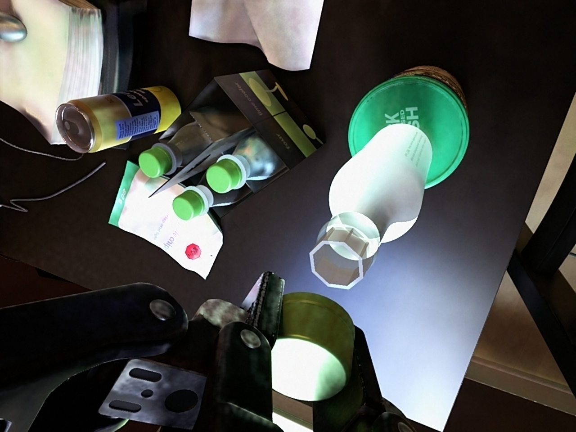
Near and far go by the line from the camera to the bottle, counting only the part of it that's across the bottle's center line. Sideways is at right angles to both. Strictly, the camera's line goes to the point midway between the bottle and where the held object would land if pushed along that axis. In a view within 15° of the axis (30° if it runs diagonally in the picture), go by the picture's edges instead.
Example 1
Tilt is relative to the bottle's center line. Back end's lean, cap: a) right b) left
a
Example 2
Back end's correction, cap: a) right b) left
b
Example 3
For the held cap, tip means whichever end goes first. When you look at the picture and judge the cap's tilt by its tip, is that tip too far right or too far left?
The tip is too far left.
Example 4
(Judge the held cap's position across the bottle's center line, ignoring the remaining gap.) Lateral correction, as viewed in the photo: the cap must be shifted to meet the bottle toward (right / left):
Left
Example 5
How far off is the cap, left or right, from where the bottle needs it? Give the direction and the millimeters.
2 mm right
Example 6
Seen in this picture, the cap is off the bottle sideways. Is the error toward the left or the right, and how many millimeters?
Toward the right, 2 mm
